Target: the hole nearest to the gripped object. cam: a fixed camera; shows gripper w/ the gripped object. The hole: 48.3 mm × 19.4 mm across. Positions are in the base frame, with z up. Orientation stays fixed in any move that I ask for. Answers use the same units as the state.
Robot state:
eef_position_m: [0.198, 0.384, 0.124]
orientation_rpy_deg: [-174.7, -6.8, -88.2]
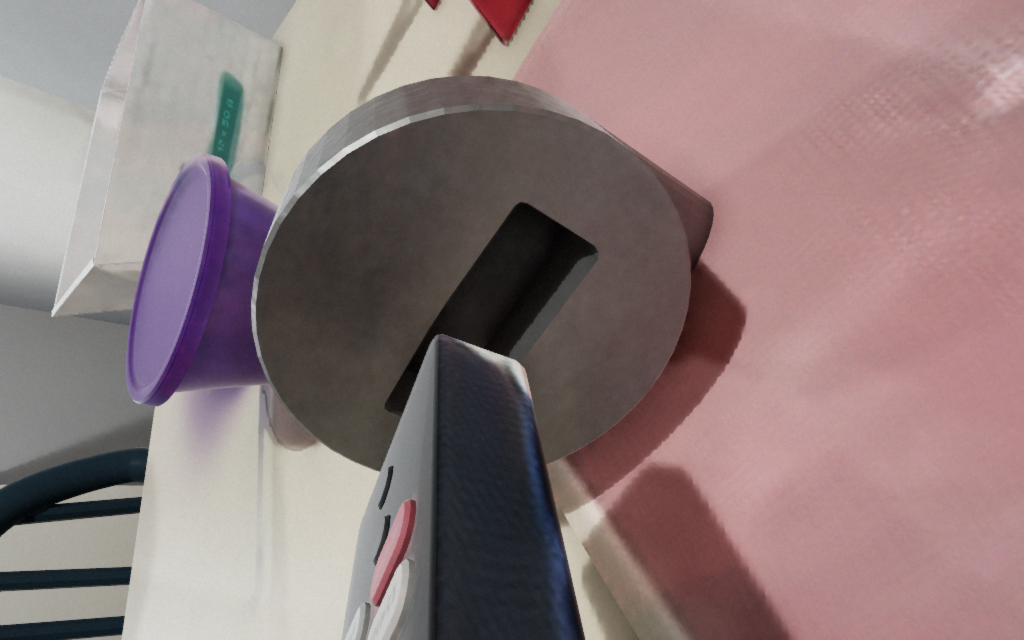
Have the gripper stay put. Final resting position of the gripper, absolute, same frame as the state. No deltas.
[0.198, 0.384, 0.124]
